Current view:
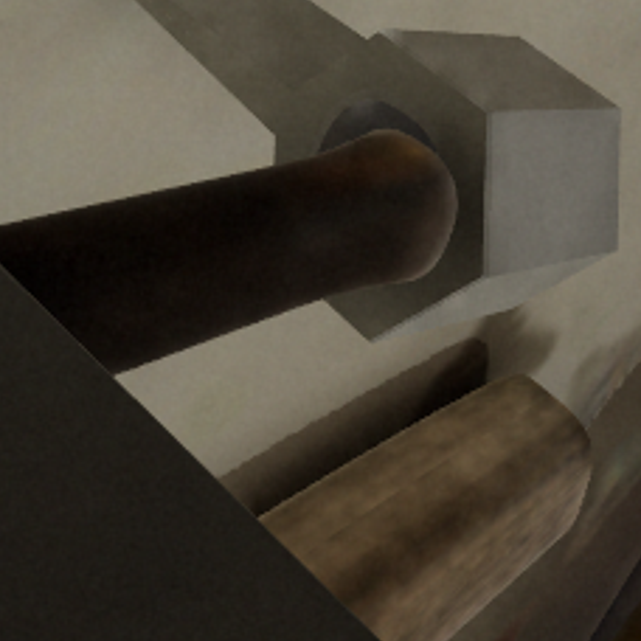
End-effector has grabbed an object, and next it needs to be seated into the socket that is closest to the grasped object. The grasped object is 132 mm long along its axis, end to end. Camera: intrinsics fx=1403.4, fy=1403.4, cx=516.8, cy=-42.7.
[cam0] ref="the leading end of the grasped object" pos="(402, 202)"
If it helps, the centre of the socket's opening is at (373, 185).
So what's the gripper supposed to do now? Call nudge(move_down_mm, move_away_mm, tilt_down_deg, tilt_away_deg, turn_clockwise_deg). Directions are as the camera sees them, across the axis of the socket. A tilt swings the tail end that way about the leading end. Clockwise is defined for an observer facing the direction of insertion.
nudge(-1.6, 6.9, -6, 2, 0)
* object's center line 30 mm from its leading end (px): (126, 283)
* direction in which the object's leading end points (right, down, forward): [0.48, -0.01, 0.88]
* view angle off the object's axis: 35 deg
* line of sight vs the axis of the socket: 38 deg
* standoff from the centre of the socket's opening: 5.3 mm
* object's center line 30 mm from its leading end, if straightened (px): (106, 236)
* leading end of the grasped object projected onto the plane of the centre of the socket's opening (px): (441, 197)
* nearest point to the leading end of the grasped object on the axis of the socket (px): (333, 188)
